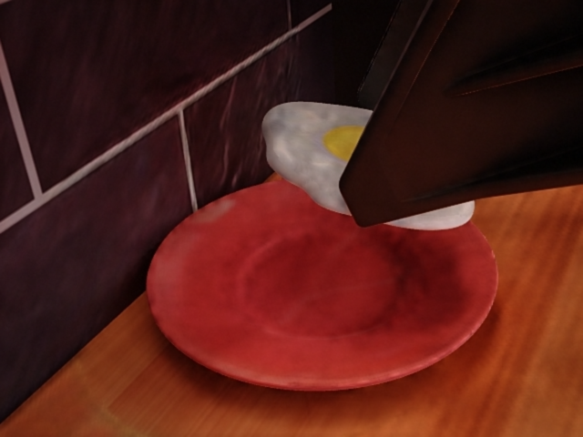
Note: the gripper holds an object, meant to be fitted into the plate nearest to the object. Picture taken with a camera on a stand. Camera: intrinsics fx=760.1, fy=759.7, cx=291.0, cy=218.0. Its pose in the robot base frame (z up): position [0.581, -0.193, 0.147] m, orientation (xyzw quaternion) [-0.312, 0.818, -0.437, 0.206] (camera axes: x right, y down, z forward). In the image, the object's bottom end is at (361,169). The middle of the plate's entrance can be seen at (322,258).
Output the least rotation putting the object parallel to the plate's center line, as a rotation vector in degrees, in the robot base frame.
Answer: [-12, 11, 0]
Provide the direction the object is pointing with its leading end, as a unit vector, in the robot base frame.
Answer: [0.20, 0.21, -0.96]
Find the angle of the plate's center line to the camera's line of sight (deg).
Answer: 55 degrees
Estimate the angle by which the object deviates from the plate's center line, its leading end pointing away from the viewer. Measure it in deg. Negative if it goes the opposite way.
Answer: -1
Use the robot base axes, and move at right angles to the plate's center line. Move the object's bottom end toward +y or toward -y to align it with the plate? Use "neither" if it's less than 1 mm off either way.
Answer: +y
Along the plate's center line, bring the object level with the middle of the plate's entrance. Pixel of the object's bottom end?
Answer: (363,260)
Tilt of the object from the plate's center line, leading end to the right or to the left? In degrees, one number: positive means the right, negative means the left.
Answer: -17
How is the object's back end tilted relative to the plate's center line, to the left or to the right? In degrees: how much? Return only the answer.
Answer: Right, 17 degrees
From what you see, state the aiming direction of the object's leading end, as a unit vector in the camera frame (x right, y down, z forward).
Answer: [-0.22, 0.83, 0.51]
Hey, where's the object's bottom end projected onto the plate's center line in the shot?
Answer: (317,168)
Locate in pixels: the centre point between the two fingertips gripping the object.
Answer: (357,152)
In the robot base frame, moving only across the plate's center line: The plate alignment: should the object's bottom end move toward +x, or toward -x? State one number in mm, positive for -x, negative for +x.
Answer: -9.4
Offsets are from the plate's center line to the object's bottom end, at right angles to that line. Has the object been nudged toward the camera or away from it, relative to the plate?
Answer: Toward it
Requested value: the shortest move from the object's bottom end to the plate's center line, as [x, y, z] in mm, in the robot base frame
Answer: [9.4, 6.5, 0.0]
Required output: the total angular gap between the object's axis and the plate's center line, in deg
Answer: 17 degrees
